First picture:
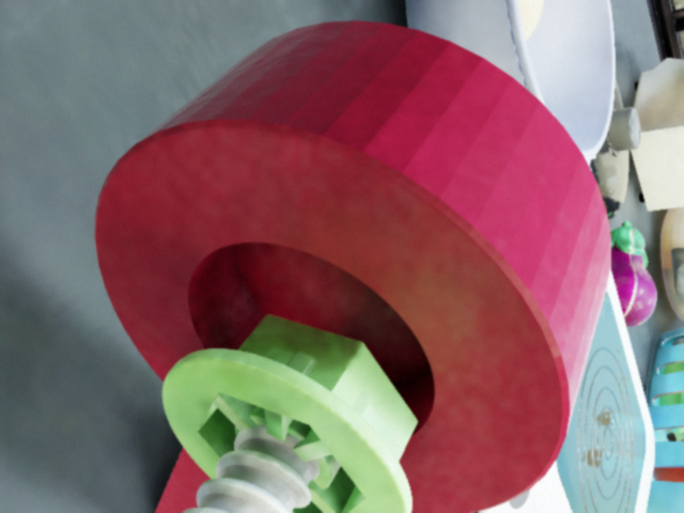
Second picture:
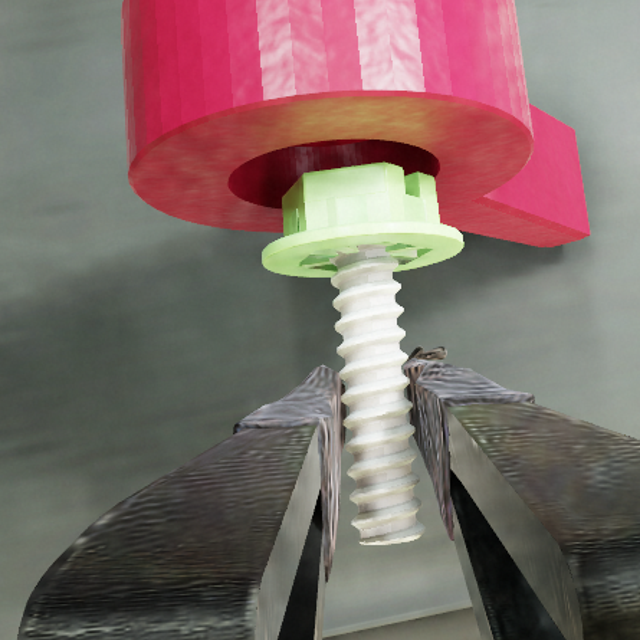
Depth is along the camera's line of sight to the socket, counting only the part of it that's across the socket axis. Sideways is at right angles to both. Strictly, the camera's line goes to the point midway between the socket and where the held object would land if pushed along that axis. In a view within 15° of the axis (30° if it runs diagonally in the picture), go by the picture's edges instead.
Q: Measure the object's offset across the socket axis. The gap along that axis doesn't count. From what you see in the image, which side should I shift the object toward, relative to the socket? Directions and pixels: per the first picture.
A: The left

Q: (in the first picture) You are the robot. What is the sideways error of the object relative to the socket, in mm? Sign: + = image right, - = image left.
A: +4.9 mm
